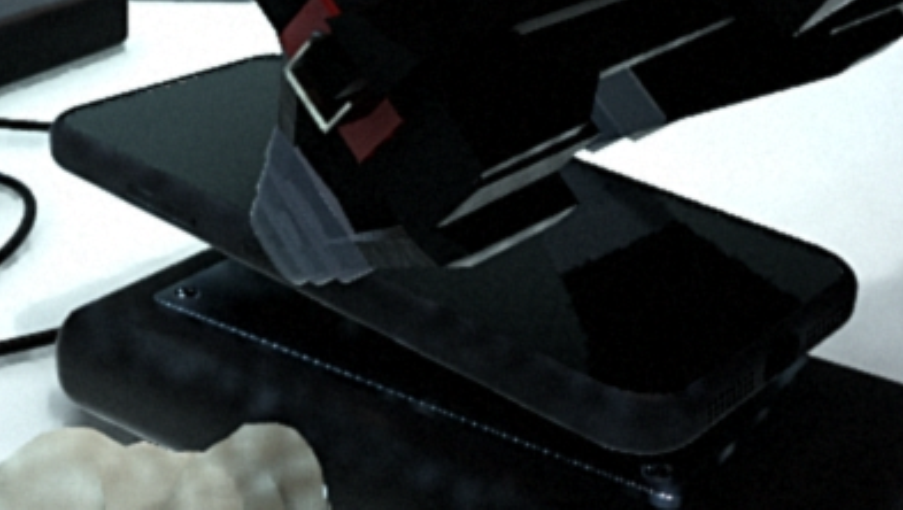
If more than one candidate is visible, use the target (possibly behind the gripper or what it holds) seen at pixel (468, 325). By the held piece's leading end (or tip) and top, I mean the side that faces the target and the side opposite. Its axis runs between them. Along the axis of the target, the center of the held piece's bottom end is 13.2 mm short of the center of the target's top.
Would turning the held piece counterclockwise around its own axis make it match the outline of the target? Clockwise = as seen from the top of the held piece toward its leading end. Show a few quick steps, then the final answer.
Across its leading end, its midline runs from [164, 120] to [770, 388]
Matched to the target, that would run from [138, 129] to [790, 369]
So it's rolled about 6° clockwise
Answer: Yes
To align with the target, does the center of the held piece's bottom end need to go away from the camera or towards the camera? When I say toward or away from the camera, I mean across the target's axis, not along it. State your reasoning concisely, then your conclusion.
Leading end at [415, 231], target at [468, 325]
Gap along the axis ≈ 13.2 mm
Pushed straight on, it lands at [413, 287]
Its miss has a component of 34.3 px away from the camera
Scale that way ≈ 2.11 px/mm
Offset = 34.3 / 2.11 = 16.3 mm
Answer: Towards
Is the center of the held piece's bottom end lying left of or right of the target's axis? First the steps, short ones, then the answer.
Leading end at [415, 231], target at [468, 325]
Gap along the axis ≈ 13.2 mm
Pushed straight on, it lands at [413, 287]
Its miss has a component of 56.2 px left
Scale that way ≈ 4.78 px/mm
Offset = 56.2 / 4.78 = 11.8 mm
Answer: Left
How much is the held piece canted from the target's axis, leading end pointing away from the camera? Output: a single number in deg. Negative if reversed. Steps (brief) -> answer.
If it were straight, the held piece would be seen about 67° from end-on
It's seen about 64° from end-on
Its top leans 67 - 64 = 3° towards the camera, so its leading end points away from the camera
Answer: 3
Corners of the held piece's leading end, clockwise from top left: [33, 160], [277, 85], [865, 314], [651, 479]
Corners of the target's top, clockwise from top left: [144, 296], [330, 207], [815, 355], [676, 503]
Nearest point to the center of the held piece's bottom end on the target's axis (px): [471, 266]
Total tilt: 3 degrees
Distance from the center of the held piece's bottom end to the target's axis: 20.1 mm
